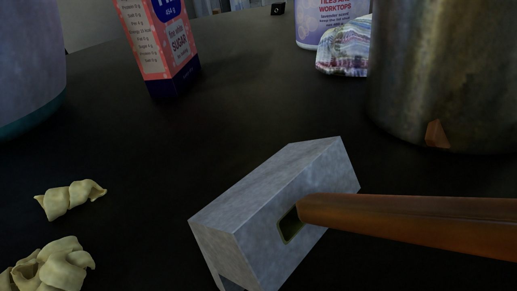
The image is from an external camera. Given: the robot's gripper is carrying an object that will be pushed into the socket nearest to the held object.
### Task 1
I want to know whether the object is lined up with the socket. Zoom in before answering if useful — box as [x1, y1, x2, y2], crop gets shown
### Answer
[240, 111, 420, 291]
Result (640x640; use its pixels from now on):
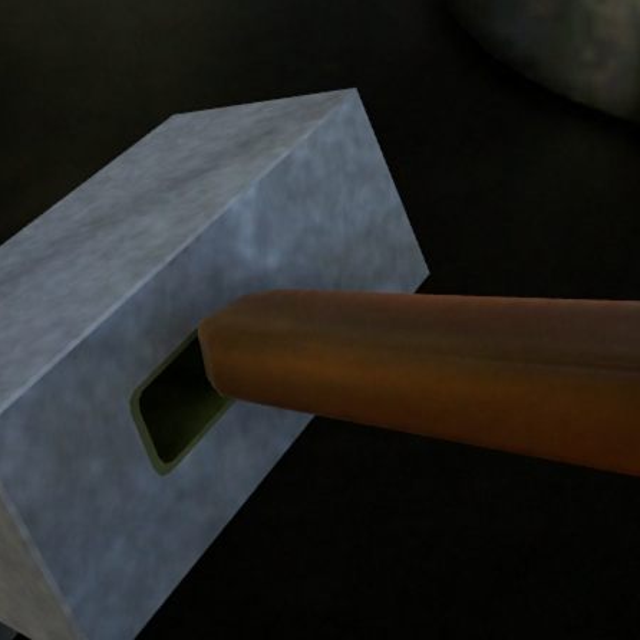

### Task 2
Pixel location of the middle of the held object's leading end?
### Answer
[223, 337]

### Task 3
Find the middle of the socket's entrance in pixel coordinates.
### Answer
[189, 393]

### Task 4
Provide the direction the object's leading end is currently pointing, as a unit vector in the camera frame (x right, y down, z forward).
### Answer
[-0.62, 0.08, 0.78]

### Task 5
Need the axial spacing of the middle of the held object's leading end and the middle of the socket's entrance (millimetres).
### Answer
6 mm

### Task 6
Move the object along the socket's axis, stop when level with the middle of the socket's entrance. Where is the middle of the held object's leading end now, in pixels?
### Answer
[177, 332]

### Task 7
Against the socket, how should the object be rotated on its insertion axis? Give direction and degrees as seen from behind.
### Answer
Anticlockwise 12°

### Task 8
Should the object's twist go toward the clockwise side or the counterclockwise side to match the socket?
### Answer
counterclockwise

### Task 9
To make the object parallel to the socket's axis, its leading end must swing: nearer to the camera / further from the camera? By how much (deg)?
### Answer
Further, 1°

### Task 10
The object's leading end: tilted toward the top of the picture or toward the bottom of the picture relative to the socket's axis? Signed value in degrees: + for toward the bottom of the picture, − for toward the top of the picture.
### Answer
-1

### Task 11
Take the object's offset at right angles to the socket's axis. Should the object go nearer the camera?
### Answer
No

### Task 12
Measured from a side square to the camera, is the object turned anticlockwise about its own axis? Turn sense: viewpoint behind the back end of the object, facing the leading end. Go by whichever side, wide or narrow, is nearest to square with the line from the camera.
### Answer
Yes
